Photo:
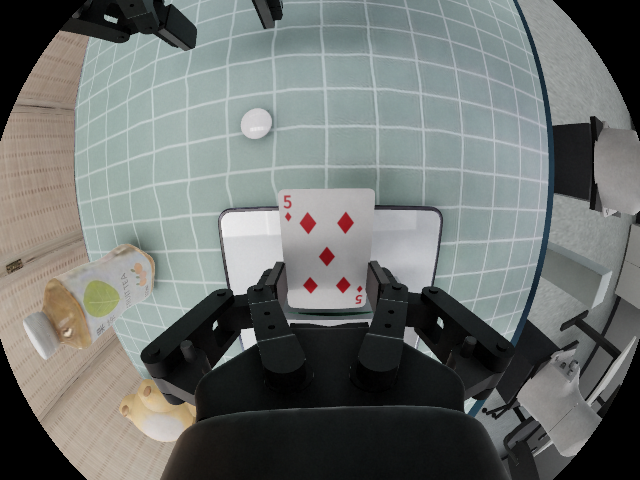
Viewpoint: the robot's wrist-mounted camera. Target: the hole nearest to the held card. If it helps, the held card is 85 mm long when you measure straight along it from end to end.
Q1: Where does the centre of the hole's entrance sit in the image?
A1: (335, 314)
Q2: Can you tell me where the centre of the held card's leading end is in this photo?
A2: (326, 308)
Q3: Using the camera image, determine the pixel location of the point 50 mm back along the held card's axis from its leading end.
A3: (326, 245)
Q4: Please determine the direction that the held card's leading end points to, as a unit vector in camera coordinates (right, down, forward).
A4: [0.01, 0.91, 0.40]
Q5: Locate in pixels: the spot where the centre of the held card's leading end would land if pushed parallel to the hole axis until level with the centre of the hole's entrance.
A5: (326, 315)
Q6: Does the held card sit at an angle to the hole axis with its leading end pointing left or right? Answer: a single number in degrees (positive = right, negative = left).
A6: 0
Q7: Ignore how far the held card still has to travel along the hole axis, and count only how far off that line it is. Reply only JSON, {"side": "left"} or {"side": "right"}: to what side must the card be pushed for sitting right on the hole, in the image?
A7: {"side": "right"}
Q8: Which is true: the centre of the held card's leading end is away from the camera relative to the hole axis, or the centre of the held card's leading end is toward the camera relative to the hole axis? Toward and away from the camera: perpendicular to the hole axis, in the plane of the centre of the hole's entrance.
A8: Toward
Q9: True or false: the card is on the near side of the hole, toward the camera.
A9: True
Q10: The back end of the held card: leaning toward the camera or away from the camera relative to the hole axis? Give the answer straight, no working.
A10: Toward
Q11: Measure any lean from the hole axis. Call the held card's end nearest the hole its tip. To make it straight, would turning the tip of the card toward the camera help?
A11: Yes
